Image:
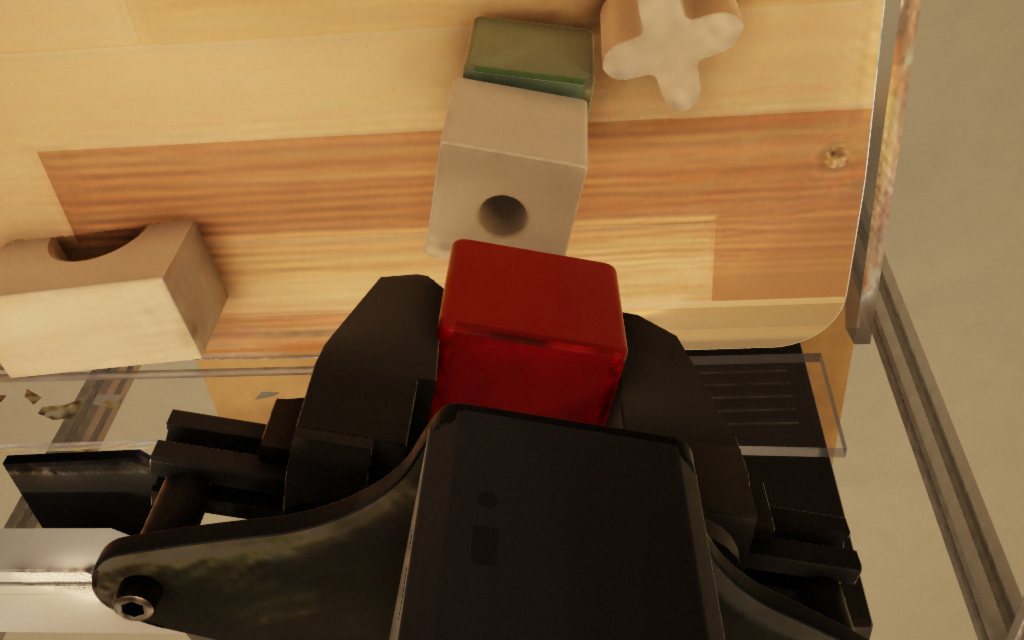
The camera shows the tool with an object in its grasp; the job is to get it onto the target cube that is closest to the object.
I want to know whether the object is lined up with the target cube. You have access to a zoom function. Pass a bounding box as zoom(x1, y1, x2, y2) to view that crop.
zoom(300, 20, 820, 540)
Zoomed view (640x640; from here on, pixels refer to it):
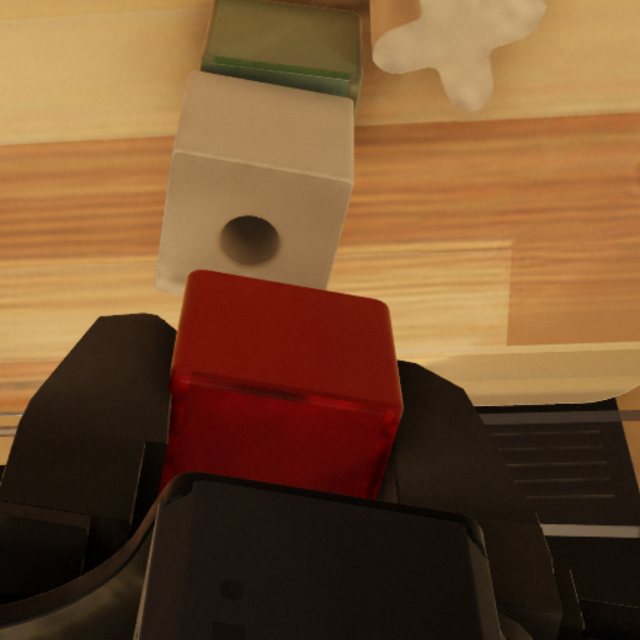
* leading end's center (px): (270, 368)
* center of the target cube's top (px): (249, 239)
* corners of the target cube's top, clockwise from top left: (170, 149), (356, 181), (321, 321), (151, 293)
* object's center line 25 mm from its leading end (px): (268, 468)
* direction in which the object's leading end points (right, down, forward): [0.02, -0.53, 0.85]
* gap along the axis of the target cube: 33.6 mm
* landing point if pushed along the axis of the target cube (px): (279, 242)
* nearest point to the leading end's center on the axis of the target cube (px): (235, 365)
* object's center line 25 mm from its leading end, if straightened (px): (261, 489)
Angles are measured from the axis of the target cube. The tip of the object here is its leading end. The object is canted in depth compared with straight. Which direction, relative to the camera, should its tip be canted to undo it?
Toward the camera
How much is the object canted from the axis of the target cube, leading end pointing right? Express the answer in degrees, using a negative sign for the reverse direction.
-1
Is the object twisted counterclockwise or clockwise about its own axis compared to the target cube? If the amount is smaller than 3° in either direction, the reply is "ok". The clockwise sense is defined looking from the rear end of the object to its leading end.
ok
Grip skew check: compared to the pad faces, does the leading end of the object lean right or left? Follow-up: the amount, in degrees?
0°
